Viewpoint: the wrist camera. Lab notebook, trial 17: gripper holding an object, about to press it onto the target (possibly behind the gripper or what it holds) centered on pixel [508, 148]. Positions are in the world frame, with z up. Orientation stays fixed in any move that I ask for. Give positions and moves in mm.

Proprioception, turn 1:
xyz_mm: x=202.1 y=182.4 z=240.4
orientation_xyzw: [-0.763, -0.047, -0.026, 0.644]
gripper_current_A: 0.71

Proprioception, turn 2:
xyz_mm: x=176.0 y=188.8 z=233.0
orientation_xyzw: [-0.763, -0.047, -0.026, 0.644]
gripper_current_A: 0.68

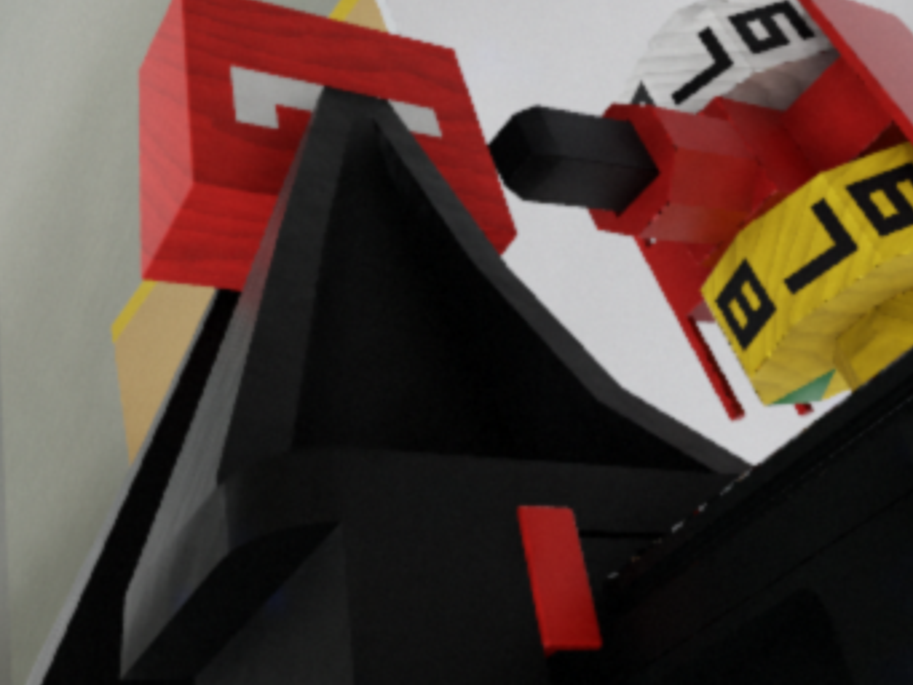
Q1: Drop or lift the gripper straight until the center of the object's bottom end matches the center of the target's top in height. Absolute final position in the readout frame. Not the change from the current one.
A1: x=176.0 y=188.8 z=220.9
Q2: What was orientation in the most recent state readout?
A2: [-0.763, -0.047, -0.026, 0.644]
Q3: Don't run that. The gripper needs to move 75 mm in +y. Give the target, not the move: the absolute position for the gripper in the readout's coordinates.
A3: x=176.0 y=263.8 z=233.0
